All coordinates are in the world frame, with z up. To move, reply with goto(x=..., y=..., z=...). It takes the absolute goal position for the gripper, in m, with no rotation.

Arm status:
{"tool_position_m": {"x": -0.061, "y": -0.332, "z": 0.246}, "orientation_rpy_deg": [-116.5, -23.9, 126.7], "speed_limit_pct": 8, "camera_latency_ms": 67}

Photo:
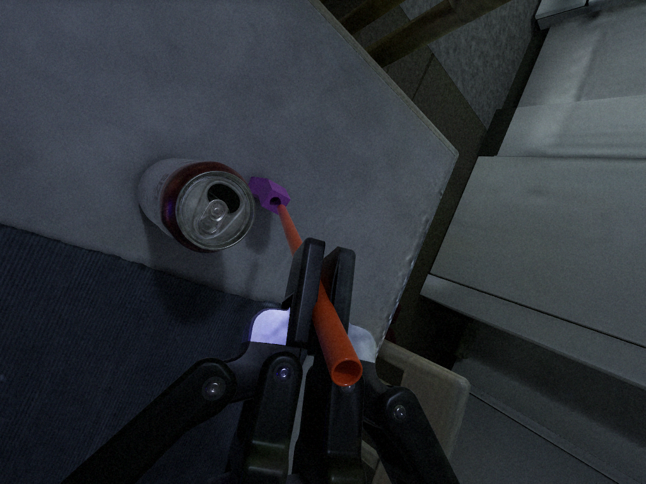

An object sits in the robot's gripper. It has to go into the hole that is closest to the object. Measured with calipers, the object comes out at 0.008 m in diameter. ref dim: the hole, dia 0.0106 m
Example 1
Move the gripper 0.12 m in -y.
goto(x=-0.061, y=-0.452, z=0.246)
